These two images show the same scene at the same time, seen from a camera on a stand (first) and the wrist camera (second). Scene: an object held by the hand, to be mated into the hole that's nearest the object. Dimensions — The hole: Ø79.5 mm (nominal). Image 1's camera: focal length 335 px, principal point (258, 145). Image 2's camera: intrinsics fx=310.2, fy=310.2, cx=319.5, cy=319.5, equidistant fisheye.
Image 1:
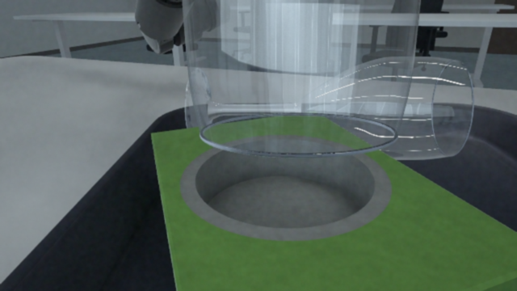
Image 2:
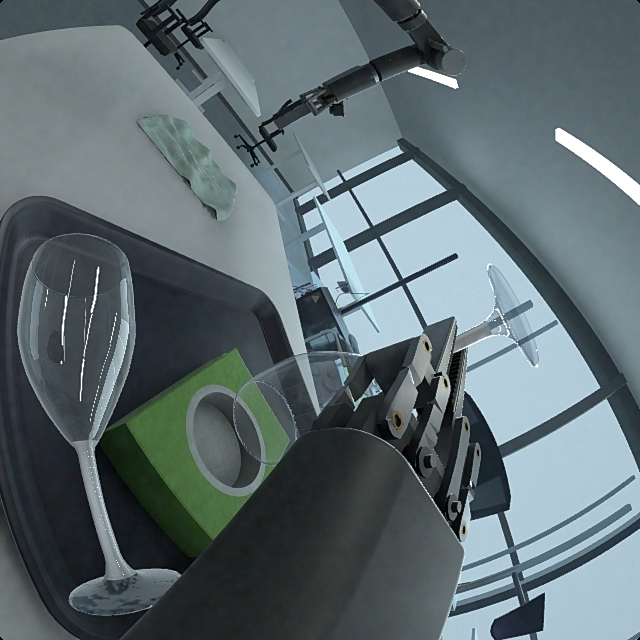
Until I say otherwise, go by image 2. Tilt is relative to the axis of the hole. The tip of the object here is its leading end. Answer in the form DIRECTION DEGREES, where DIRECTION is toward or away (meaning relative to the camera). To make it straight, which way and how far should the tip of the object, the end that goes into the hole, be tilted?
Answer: toward 9.2
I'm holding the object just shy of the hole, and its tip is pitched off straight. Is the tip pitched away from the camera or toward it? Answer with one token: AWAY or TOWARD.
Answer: AWAY
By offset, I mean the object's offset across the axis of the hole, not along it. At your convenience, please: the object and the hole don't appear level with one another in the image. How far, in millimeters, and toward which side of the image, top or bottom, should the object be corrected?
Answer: Toward the bottom, 3 mm
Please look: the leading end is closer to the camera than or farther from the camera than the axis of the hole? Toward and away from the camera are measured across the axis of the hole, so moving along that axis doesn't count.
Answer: Farther
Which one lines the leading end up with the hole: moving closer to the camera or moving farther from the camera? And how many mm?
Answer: Closer, 17 mm
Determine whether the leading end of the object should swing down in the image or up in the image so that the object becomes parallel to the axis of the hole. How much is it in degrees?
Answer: Down, 0.1 deg
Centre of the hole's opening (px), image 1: (283, 173)
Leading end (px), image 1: (295, 131)
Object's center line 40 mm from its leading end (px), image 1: (297, 18)
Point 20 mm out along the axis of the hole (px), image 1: (284, 132)
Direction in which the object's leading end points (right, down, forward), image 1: [0.01, 0.97, 0.26]
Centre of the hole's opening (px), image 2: (230, 439)
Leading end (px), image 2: (266, 422)
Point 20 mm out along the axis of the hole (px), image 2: (249, 432)
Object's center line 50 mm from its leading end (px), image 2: (317, 403)
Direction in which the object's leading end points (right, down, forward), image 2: [-0.81, 0.44, 0.40]
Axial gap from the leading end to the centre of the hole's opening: 27 mm
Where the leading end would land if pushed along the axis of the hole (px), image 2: (241, 431)
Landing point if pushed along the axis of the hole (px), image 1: (293, 193)
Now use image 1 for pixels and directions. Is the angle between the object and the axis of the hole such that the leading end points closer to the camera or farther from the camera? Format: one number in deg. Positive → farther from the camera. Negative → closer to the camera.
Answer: -9.2
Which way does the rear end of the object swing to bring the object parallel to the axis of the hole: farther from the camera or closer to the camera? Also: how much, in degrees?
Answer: Closer, 9.2 deg
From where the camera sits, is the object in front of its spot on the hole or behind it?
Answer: in front
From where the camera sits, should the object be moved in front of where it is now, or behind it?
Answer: behind
